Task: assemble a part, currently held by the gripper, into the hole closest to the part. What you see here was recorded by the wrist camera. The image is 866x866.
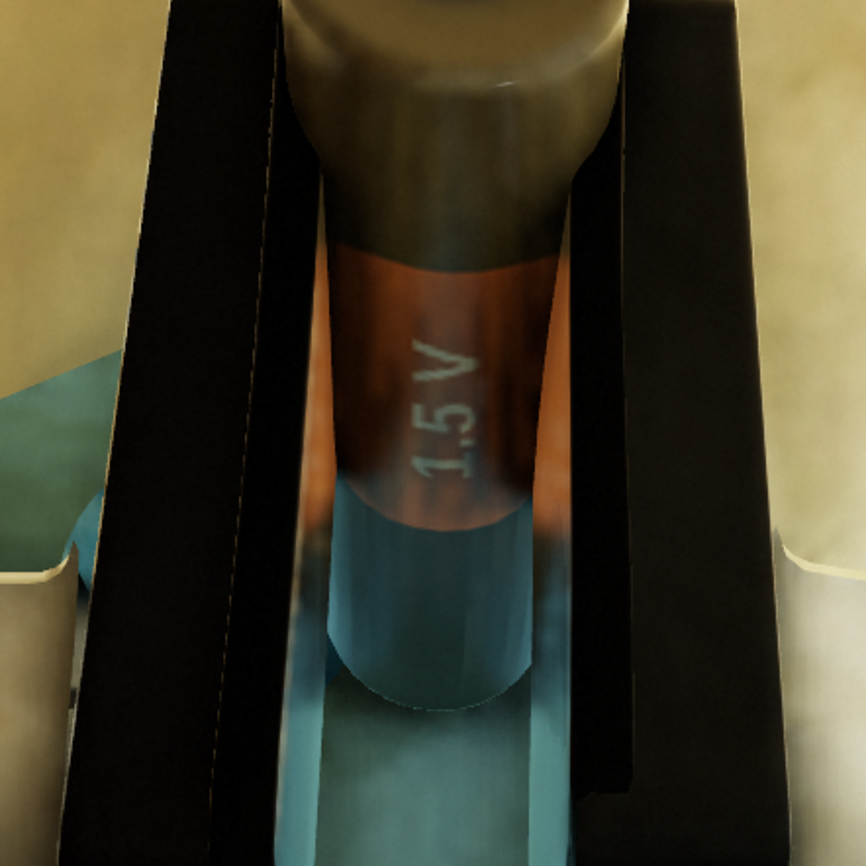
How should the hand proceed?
Swing the part's rear end 4° to the near side, pivoting on its leading end. Move the part 13.1 mm left and 2.9 mm to the far side. Then guide it straight in.
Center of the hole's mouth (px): (212, 582)
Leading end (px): (434, 608)
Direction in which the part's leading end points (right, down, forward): [-0.05, 0.61, 0.79]
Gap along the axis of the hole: 0.5 mm
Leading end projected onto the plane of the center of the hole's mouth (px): (434, 611)
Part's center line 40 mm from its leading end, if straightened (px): (465, 198)
